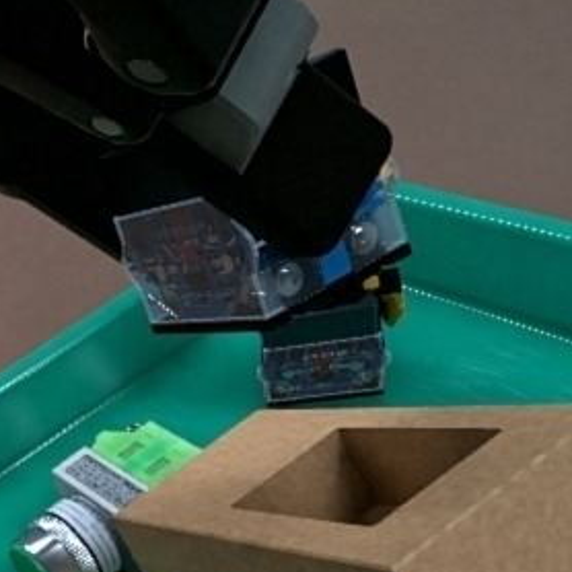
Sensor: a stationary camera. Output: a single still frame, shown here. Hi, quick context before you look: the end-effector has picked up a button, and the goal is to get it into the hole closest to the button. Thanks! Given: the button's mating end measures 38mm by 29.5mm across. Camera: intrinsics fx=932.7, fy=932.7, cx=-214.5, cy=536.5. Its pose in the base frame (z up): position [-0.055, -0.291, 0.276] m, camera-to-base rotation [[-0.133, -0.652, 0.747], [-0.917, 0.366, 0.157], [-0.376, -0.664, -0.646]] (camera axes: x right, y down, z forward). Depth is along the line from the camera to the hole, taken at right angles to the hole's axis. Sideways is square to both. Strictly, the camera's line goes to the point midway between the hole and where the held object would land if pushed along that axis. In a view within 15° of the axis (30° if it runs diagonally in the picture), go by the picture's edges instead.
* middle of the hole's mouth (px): [353, 471]
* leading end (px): [272, 298]
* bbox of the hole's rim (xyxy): [228, 427, 505, 527]
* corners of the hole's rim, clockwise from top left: [228, 507], [337, 427], [505, 428], [372, 527]
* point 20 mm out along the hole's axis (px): [308, 385]
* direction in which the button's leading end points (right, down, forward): [0.44, 0.86, 0.27]
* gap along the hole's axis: 38.1 mm
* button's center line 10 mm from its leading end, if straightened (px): [247, 251]
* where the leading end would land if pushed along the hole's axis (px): [359, 467]

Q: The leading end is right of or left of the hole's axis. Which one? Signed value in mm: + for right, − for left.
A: 1.3

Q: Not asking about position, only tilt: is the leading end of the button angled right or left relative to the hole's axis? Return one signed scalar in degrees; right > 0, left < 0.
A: -8

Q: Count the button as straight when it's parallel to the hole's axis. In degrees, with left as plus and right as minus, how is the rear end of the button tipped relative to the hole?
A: -8°

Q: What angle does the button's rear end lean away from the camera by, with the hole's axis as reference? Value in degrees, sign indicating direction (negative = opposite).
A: 0

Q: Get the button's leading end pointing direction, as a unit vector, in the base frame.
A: [-0.42, -0.05, -0.91]

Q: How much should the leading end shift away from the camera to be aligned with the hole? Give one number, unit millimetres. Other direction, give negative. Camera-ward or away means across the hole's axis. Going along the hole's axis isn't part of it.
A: -0.9

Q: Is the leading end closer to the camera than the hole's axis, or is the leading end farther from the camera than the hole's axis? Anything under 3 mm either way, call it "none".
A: none

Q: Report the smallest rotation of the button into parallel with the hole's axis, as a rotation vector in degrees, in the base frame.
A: [-7, 3, 3]
